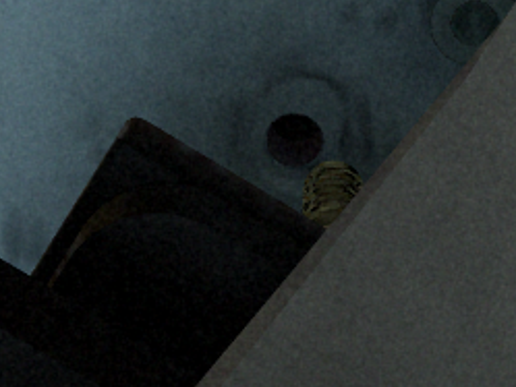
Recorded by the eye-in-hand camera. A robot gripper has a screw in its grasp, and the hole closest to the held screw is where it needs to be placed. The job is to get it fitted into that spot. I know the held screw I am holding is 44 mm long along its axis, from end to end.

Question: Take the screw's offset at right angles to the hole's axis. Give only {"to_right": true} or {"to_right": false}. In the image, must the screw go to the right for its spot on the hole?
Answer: {"to_right": false}
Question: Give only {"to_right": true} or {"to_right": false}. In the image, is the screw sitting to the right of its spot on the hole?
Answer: {"to_right": true}
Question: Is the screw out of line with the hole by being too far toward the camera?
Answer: Yes
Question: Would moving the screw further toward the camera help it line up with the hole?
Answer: No
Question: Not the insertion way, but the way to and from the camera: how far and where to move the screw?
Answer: 4.4 mm farther from the camera
